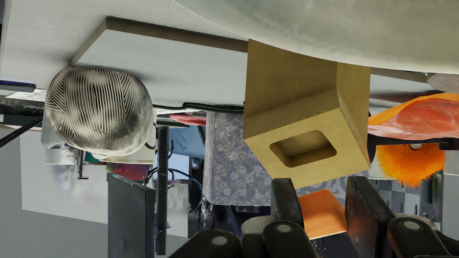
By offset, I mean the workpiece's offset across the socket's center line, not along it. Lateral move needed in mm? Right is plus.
-2.2 mm
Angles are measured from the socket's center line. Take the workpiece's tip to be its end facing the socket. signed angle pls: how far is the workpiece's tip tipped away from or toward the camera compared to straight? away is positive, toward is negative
+3°
